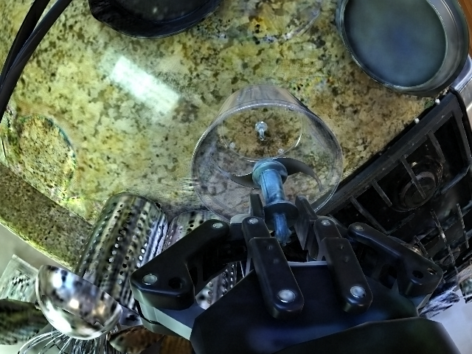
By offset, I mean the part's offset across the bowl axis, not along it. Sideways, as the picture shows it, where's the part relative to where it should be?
Too far right

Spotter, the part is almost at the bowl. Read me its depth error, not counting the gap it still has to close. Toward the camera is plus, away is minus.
+9.5 mm

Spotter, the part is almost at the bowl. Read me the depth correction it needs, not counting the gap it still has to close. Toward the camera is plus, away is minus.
-9.5 mm

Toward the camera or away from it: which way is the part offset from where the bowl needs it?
Toward
